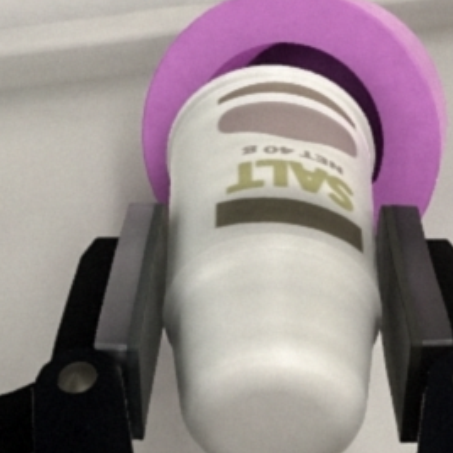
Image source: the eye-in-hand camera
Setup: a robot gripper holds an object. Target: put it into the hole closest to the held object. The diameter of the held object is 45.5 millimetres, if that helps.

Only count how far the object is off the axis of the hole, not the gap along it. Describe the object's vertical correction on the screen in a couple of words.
Move it up

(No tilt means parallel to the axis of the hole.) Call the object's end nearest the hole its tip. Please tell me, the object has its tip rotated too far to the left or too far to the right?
Too far to the left.

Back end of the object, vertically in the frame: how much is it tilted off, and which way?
24.2°, down

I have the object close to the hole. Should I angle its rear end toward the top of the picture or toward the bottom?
Top

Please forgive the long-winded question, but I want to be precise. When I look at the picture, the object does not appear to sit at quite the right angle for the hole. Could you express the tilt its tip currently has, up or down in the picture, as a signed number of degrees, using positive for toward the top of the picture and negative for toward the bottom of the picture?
+24.2°
